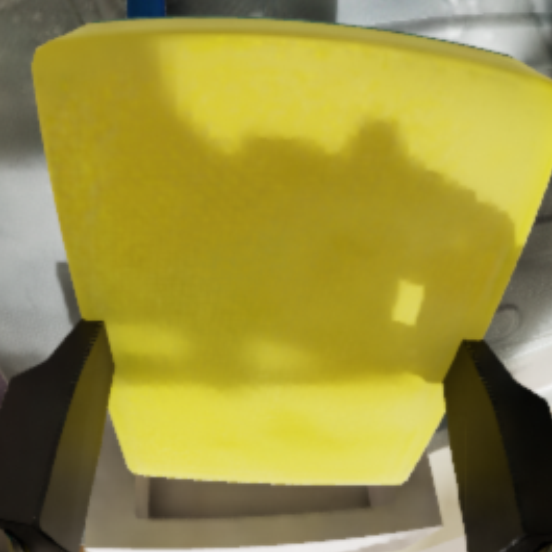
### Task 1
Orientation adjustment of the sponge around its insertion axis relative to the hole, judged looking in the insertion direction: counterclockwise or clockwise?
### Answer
counterclockwise

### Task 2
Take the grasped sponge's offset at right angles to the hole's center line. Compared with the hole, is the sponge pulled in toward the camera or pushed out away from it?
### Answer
Pushed out

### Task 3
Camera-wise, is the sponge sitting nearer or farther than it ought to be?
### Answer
farther

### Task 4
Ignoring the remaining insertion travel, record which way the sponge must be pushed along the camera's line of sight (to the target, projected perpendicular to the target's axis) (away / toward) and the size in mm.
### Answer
Toward, 1.8 mm

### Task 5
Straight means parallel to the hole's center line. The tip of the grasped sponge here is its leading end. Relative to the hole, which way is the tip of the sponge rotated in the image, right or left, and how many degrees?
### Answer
Right, 3.2 degrees

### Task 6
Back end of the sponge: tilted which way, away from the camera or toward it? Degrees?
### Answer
Away from the camera, 10.3°

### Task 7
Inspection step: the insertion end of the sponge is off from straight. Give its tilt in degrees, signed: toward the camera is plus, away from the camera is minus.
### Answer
10.3°

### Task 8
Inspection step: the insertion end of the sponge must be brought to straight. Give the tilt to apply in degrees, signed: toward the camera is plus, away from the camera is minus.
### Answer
-10.3°
